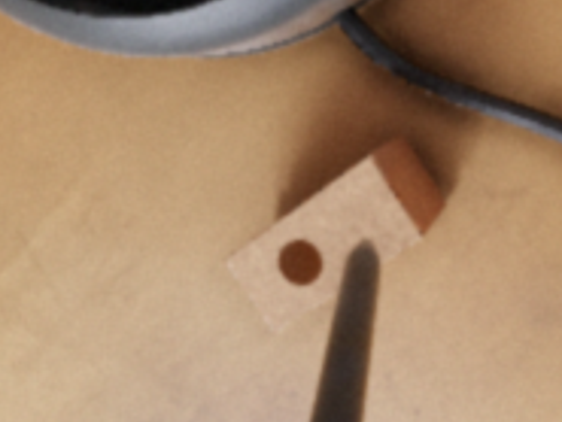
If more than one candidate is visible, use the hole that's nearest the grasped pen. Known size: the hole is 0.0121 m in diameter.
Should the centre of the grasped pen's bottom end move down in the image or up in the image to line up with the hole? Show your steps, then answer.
Leading end at (366, 241), hole at (300, 263)
Gap along the axis ≈ 8.9 mm
Pushed straight in, it lands at (374, 234)
Its miss has a component of 33.9 px up in the image
Scale that way ≈ 3.85 px/mm
Offset = 33.9 / 3.85 = 8.8 mm
So: down

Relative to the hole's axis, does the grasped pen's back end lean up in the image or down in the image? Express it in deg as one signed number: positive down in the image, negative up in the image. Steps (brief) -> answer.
Leading end at (366, 241)
50 mm back along its center line: (351, 331)
If it were straight, that would be at (312, 298)
The difference has a component of 30.2 px down in the image
At about 4.93 px/mm, that's 30.2 / 4.93 = 6.1 mm
Its back end leans asin(6.1 / 50) = 7° that way, so its leading end points up in the image
So: 7

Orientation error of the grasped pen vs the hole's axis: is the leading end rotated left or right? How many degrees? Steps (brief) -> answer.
Leading end at (366, 241)
50 mm back along its center line: (351, 331)
If it were straight, that would be at (312, 298)
The difference has a component of 38.2 px right
At about 5.01 px/mm, that's 38.2 / 5.01 = 7.6 mm
Its back end leans asin(7.6 / 50) = 9° that way, so its leading end points left
So: 9 degrees left

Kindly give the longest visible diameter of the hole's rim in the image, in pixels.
47

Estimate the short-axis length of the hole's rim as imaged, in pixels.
43

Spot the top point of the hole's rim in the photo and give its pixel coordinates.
(300, 239)

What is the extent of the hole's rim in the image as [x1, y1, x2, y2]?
[277, 240, 322, 285]

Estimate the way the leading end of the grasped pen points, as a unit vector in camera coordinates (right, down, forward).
[0.13, -0.53, 0.84]
